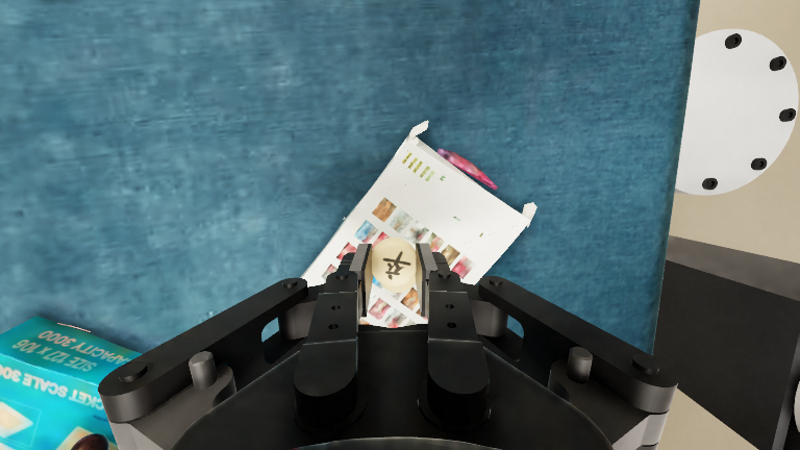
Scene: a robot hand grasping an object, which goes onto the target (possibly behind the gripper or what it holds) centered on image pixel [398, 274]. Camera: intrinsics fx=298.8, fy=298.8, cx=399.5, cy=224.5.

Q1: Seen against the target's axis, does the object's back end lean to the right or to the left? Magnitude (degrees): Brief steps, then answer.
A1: Leading end at (393, 258)
10 mm back along its center line: (393, 265)
If it were straight, that would be at (393, 263)
The difference has a component of 0.0 px to the left
At about 1.91 px/mm, that's 0.0 / 1.91 = 0.0 mm
Its back end leans asin(0.0 / 10) = 0° that way
Final answer: 0°

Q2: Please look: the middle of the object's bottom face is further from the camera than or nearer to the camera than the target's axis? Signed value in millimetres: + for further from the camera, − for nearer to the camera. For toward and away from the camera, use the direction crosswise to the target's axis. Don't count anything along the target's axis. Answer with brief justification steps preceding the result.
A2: Leading end at (393, 258), target at (398, 274)
Gap along the axis ≈ 21.7 mm
Pushed straight on, it lands at (394, 249)
Its miss has a component of 25.7 px nearer to the camera
Scale that way ≈ 1.53 px/mm
Offset = 25.7 / 1.53 = 16.8 mm
Final answer: -16.8

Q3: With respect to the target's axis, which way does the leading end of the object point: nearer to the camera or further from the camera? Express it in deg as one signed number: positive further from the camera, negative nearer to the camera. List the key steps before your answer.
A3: If it were straight, the object would be seen about 16° from end-on
It's seen about 21° from end-on
Its back end leans 21 - 16 = 5° further from the camera, so its leading end points nearer to the camera
Final answer: -5
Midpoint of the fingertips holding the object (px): (393, 265)
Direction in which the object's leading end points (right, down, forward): [-0.02, -0.25, 0.97]
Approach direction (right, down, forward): [-0.02, -0.16, 0.99]
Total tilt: 5°
